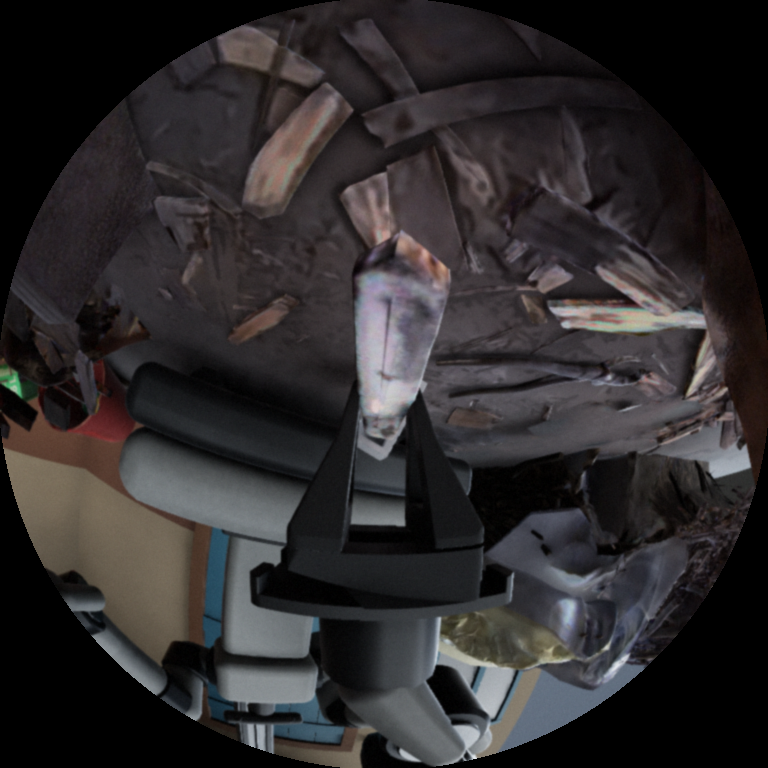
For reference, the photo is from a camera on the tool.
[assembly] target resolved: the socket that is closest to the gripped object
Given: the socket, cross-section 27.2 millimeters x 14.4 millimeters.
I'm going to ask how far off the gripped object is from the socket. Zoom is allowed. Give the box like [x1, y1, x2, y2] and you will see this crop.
[310, 370, 420, 480]
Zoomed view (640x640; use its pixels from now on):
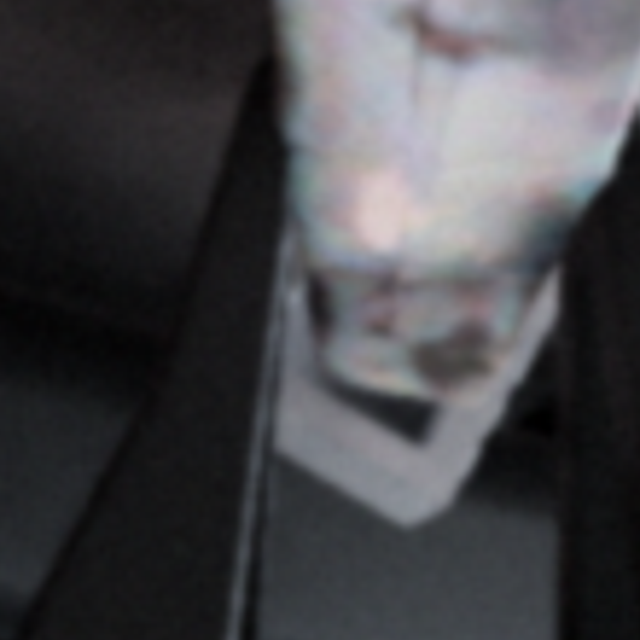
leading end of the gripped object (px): [403, 363]
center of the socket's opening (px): [365, 358]
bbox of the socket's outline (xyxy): [255, 267, 472, 452]
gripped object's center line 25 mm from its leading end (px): [410, 319]
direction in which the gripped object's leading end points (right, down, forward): [-0.05, 0.38, 0.92]
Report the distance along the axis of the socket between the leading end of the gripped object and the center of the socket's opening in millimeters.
Unclear when looking along the axis: roughly 4 to 27 mm. A look from the side would help.
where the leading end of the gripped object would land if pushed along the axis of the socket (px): [391, 376]
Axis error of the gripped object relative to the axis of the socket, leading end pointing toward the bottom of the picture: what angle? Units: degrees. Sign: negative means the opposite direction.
1
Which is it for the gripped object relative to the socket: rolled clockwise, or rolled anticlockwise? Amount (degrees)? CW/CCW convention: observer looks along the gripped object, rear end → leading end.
anticlockwise, 19°
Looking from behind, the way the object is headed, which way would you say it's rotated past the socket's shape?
Counterclockwise.
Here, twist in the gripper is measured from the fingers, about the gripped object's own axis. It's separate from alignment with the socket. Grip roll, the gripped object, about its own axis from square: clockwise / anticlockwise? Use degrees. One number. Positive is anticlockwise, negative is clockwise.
-9
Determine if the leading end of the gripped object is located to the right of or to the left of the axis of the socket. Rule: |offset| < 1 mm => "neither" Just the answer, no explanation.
right
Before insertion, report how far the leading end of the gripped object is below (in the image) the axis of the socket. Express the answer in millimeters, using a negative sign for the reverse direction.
2.3
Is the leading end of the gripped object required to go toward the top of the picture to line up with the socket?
yes
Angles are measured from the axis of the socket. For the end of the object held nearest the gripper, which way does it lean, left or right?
left
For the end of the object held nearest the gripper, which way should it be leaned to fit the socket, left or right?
right
